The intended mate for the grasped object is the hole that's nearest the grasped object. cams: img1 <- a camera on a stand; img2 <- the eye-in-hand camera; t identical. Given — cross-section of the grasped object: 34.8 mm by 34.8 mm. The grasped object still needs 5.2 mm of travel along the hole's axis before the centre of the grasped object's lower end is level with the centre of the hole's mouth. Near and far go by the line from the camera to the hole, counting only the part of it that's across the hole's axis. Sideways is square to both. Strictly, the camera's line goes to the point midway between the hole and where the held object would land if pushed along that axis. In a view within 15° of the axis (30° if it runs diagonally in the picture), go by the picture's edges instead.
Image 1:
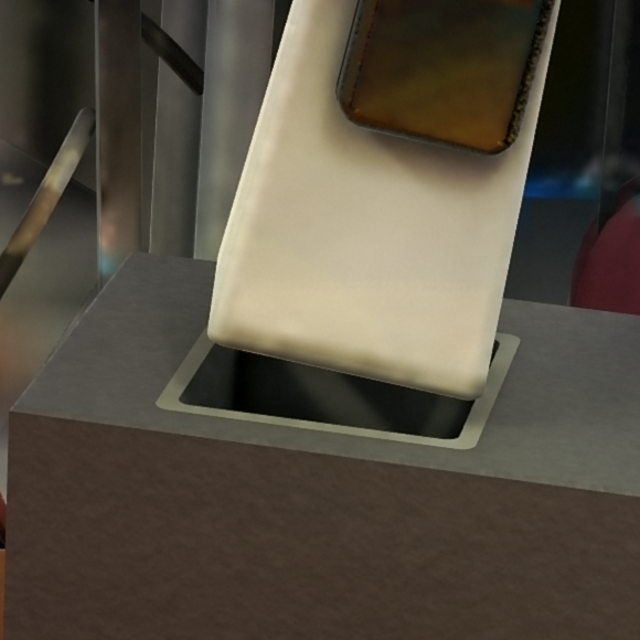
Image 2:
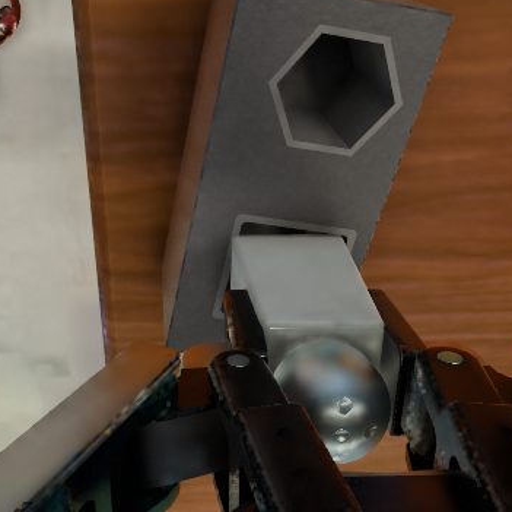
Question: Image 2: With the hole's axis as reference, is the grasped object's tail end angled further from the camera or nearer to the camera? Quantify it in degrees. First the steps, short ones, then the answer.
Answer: If it were straight, the grasped object would be seen about 34° from end-on
It's seen about 24° from end-on
Its tail end leans 34 - 24 = 10° nearer to the camera, so its leading end points further from the camera
=> nearer, 10°
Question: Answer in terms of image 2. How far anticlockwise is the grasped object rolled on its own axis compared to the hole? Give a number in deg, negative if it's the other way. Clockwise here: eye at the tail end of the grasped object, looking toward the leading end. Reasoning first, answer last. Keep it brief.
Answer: Across its leading end, its midline runs from x=230, y=284 to x=337, y=284
Matched to the hole, that would run from x=231, y=275 to x=336, y=293
So it's rolled about 10° anticlockwise
=> 10
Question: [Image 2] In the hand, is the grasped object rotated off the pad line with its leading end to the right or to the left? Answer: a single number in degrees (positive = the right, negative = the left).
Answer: 0
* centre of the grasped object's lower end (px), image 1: x=344, y=331
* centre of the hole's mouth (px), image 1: x=343, y=370
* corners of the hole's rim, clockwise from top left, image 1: x=238, y=305, x=501, y=339, x=457, y=441, x=175, y=403
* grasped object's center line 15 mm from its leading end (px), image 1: x=371, y=220
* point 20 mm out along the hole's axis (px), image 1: x=353, y=222
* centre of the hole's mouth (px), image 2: x=282, y=275
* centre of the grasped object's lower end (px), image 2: x=284, y=284
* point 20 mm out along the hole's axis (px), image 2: x=295, y=310
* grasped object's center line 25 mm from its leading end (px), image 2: x=296, y=318
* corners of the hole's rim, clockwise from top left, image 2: x=242, y=221, x=349, y=236, x=318, y=325, x=219, y=313
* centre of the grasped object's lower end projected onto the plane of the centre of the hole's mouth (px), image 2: x=281, y=276
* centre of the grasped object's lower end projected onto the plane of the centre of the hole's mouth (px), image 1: x=342, y=369
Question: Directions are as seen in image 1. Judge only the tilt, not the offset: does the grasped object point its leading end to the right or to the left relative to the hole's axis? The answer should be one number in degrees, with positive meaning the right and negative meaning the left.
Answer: -9
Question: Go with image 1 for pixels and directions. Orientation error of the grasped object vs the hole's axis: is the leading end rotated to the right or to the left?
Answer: left
